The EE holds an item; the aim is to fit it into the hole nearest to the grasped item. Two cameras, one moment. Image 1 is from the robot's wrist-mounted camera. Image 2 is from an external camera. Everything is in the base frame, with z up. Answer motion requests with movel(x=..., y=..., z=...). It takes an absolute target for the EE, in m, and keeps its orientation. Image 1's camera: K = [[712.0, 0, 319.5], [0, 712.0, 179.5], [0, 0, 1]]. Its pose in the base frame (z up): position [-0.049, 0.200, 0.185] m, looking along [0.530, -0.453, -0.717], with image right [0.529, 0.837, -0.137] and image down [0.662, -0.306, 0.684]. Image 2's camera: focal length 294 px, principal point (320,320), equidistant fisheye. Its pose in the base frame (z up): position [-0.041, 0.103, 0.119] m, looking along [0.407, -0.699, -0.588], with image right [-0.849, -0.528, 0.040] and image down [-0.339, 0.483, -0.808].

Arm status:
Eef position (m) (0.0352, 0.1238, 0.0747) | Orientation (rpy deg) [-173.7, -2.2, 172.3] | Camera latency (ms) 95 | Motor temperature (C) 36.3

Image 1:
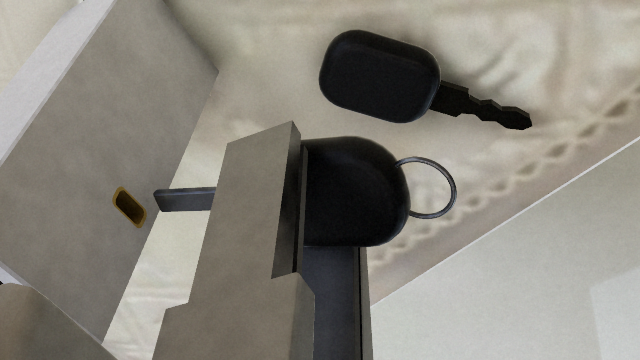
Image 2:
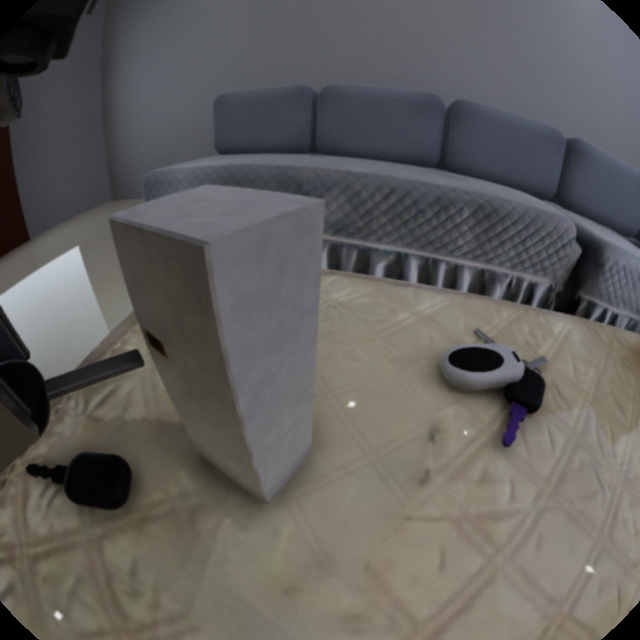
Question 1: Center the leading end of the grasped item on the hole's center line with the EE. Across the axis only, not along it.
movel(x=0.0313, y=0.1238, z=0.0788)

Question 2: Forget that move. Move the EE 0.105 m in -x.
movel(x=-0.0698, y=0.1238, z=0.0747)
